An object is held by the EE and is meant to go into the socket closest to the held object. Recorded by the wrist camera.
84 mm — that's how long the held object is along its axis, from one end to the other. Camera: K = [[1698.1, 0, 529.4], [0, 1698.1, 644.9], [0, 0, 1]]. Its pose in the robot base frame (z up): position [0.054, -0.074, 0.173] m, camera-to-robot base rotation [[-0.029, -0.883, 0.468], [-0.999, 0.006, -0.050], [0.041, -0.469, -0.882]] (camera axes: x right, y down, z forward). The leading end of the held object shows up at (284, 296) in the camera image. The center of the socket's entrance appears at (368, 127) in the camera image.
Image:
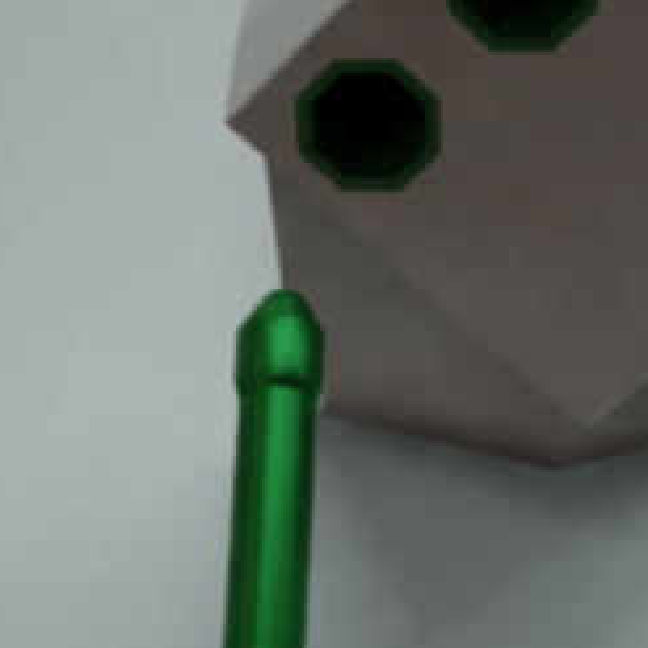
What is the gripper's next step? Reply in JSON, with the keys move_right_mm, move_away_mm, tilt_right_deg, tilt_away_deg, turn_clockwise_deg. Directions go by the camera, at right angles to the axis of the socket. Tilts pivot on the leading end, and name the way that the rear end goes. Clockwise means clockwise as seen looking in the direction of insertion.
{"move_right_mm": 5.3, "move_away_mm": 0.4, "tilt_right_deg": -2, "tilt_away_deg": -24, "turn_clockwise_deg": 0}
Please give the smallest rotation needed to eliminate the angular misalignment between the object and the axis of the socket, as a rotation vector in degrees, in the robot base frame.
[0, 24, 1]
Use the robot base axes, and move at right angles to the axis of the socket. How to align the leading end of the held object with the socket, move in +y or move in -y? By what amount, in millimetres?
-y, 5.2 mm
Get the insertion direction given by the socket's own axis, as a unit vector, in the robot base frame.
[0.96, 0.00, -0.30]
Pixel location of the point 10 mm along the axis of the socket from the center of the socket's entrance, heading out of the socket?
(365, 189)
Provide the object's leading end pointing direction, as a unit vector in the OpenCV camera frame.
[-0.01, -0.93, 0.36]
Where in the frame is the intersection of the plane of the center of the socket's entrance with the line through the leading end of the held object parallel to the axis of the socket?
(304, 114)
